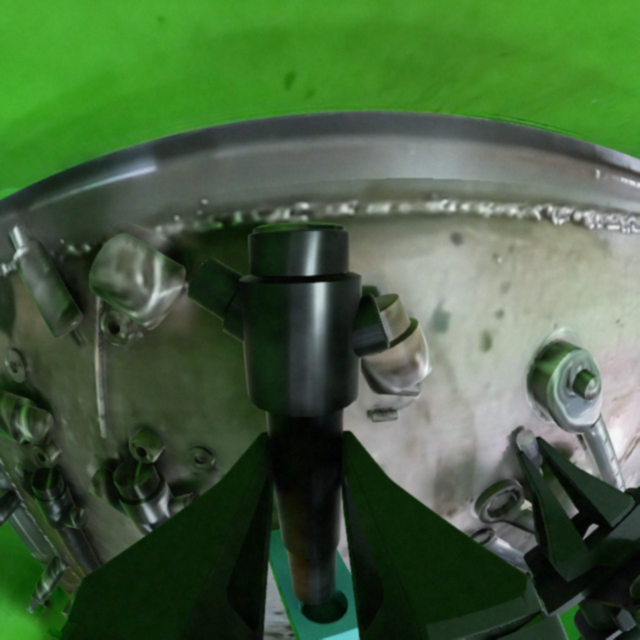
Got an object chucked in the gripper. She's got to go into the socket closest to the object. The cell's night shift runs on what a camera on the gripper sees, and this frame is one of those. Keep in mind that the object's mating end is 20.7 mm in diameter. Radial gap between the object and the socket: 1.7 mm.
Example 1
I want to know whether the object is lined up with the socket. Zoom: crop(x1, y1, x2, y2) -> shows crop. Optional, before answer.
crop(230, 470, 400, 640)
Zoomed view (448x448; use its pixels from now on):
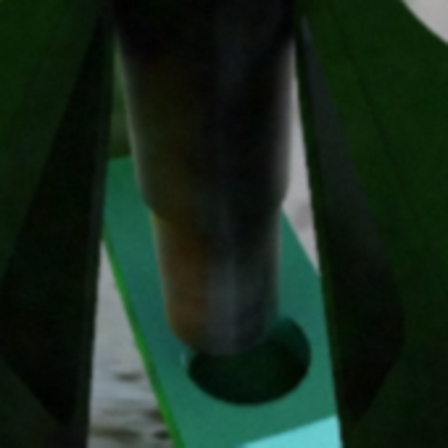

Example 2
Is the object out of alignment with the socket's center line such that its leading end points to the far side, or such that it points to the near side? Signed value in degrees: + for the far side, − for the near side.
1

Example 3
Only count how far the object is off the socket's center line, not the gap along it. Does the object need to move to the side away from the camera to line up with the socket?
No

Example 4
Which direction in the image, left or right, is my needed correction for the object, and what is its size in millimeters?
Right, 5 mm

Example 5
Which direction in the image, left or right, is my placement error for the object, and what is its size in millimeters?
Left, 5 mm

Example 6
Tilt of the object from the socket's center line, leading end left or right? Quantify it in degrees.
1 deg right

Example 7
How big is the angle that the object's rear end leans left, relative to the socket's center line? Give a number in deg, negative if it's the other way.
1

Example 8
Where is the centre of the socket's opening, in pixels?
(247, 353)

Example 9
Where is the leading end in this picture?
(222, 312)

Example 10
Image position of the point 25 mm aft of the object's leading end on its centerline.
(218, 246)

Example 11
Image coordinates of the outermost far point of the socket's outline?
(247, 304)

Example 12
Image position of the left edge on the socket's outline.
(182, 352)

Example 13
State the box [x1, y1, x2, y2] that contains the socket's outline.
[183, 305, 311, 405]

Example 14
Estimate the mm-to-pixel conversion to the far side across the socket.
4.1

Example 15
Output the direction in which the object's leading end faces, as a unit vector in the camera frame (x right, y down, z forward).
[0.02, 0.97, 0.23]

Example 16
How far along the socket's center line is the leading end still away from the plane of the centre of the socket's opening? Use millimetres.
9 mm

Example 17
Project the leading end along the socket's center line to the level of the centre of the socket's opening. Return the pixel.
(222, 332)

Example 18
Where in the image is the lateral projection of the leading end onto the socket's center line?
(247, 334)

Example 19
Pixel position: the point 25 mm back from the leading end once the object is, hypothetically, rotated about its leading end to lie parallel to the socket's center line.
(221, 245)
